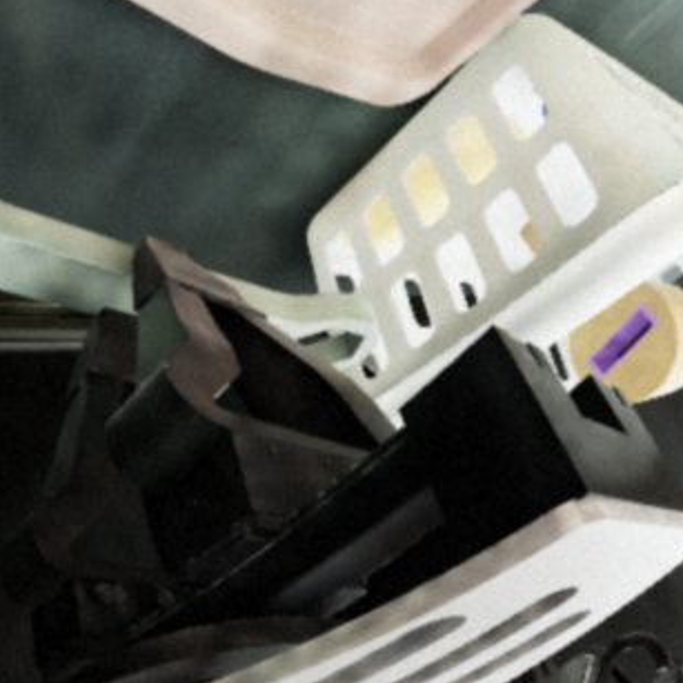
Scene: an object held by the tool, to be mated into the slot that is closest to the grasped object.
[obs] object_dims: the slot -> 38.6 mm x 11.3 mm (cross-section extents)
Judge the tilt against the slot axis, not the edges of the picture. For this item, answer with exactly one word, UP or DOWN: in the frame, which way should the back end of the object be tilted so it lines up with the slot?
DOWN

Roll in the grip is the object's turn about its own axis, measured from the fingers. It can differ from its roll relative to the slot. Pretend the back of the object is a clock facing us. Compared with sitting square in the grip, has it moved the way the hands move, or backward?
It has moved the way the hands move, 14°.

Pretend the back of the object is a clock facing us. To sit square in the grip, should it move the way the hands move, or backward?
It should move backward, 14°.

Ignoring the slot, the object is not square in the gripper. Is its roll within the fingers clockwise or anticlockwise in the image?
Clockwise

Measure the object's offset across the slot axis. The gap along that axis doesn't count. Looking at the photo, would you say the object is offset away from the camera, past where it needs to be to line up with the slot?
Yes

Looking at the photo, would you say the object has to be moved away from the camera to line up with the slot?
No

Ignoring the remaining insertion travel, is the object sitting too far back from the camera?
Yes.

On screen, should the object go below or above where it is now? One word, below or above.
below

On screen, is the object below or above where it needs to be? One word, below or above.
above

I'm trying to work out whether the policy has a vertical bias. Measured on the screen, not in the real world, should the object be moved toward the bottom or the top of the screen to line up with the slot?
Bottom

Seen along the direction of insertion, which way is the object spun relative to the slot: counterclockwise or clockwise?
It's spun clockwise.

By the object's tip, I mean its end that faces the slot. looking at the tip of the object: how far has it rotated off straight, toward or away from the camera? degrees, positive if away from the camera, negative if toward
+3°

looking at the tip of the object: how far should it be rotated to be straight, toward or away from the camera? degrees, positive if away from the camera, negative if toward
-3°

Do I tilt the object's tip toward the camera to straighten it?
Yes.
